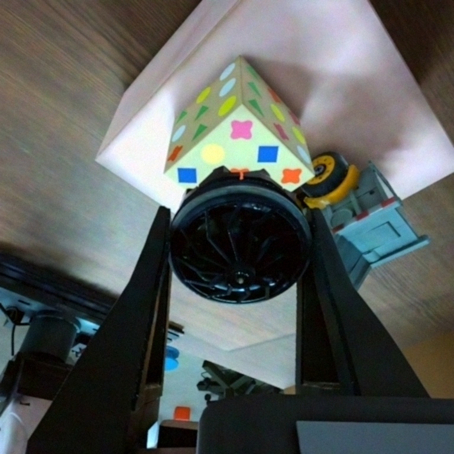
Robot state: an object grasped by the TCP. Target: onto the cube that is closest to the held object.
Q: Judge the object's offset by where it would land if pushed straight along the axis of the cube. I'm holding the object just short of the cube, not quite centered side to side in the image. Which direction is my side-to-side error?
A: Leftward.
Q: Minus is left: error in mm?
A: -1 mm
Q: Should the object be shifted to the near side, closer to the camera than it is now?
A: No
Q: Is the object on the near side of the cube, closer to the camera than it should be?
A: Yes
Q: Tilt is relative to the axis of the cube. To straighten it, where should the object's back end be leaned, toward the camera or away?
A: It should be leaned away from the camera.
